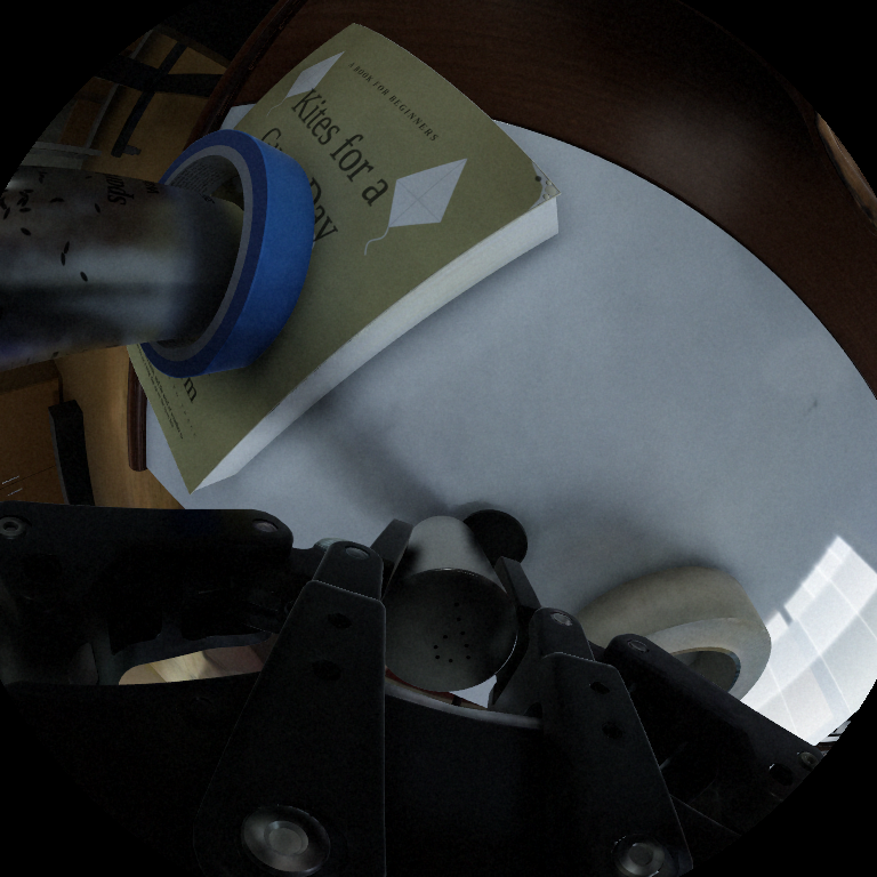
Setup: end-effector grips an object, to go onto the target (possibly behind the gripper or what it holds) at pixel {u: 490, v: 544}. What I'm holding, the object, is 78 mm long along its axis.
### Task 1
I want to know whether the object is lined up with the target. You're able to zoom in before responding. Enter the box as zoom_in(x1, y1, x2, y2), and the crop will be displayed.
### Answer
zoom_in(280, 420, 590, 730)
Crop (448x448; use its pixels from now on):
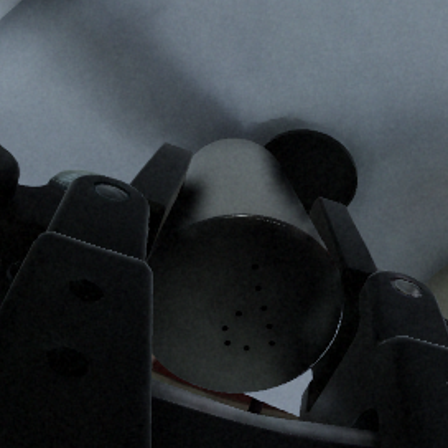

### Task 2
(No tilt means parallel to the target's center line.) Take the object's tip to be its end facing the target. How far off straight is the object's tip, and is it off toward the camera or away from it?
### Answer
25°, away from the camera

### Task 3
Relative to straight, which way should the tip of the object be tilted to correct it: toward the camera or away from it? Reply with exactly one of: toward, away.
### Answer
toward

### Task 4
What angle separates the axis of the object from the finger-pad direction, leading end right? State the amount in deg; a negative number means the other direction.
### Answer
-1

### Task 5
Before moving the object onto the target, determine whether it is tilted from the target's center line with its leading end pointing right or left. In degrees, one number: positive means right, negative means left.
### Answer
-9

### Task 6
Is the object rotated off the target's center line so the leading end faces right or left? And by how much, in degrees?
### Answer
left, 9 degrees

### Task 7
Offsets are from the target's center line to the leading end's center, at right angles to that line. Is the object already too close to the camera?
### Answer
No

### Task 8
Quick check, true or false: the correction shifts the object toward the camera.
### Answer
True

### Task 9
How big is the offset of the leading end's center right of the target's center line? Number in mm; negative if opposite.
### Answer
-19

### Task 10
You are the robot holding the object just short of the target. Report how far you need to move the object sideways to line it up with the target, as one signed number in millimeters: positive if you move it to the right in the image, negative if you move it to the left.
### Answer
+19 mm

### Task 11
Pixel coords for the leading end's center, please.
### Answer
[233, 190]

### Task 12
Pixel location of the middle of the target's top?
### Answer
[303, 180]

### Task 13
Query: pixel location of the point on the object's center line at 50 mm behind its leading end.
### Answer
[236, 249]

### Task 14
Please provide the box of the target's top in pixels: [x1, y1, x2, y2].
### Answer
[251, 133, 357, 222]

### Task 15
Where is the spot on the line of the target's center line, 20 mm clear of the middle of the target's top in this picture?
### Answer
[292, 219]

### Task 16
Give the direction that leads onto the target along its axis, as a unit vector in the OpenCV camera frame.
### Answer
[0.27, -0.27, 0.92]

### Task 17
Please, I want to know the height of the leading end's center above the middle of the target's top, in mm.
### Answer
9 mm

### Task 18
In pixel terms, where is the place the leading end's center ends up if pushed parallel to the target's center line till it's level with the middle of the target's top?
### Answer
[241, 174]

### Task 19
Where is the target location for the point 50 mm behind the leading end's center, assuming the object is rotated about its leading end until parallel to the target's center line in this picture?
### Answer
[172, 310]

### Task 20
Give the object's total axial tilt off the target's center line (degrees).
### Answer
26 degrees
